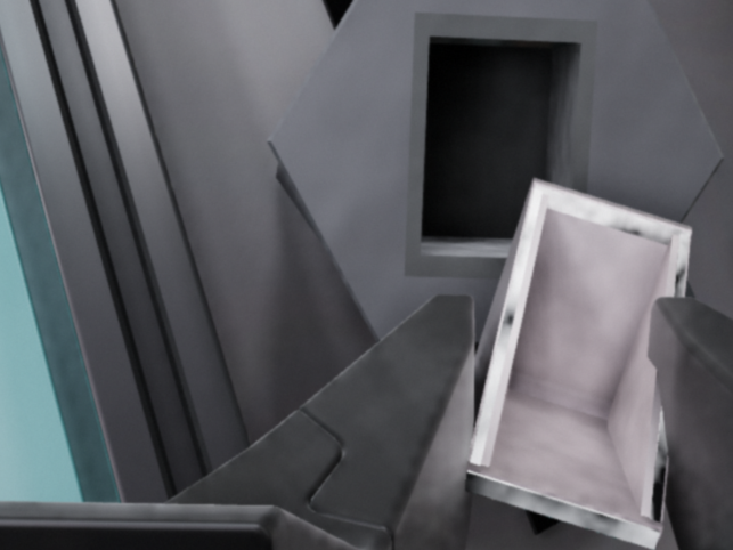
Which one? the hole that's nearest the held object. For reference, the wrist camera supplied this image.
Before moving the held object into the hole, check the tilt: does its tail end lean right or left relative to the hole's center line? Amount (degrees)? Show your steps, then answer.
Leading end at (573, 311)
30 mm back along its center line: (604, 385)
If it were straight, that would be at (647, 383)
The difference has a component of 42.5 px left
At about 11.19 px/mm, that's 42.5 / 11.19 = 3.8 mm
Its tail end leans asin(3.8 / 30) = 7° that way, so its leading end points right
Final answer: left, 7°
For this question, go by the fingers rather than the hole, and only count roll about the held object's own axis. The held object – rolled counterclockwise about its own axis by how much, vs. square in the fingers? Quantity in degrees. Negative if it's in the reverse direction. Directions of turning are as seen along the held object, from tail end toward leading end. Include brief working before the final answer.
Across its leading end, its midline runs from (497, 287) to (649, 335)
Square in the fingers, that would run from (493, 310) to (653, 312)
So it's rolled about 17° clockwise
Final answer: -17
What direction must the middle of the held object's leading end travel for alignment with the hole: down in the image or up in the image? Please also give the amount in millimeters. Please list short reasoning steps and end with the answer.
Leading end at (573, 311), hole at (500, 149)
Gap along the axis ≈ 15.7 mm
Pushed straight in, it lands at (547, 286)
Its miss has a component of 136.6 px down in the image
Scale that way ≈ 7.65 px/mm
Offset = 136.6 / 7.65 = 17.9 mm
Final answer: up, 17.9 mm
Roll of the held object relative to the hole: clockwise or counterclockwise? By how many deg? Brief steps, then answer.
Across its leading end, its midline runs from (497, 287) to (649, 335)
Matched to the hole, that would run from (493, 307) to (653, 315)
So it's rolled about 15° clockwise
Final answer: clockwise, 15°
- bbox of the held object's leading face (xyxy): [462, 176, 687, 441]
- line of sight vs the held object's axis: 13°
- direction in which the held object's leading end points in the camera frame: [0.06, -0.14, 0.99]
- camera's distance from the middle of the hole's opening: 13.5 cm
